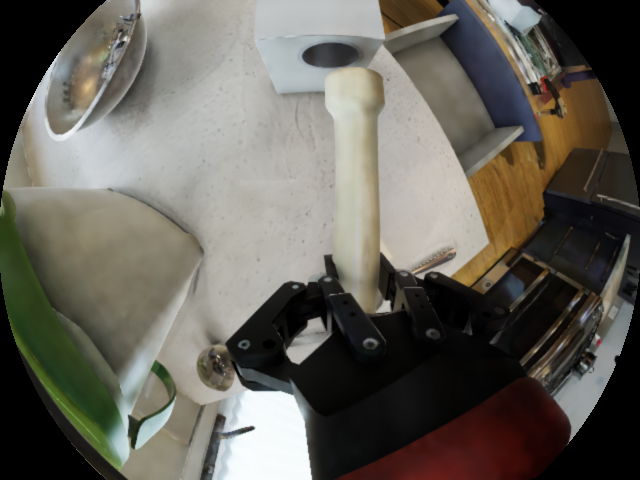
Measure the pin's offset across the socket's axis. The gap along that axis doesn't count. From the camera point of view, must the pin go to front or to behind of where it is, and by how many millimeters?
To behind, 2.7 mm
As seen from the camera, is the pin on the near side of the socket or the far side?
near
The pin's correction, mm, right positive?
-14.7 mm
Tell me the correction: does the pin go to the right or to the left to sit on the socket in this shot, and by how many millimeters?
To the left, 14.7 millimeters
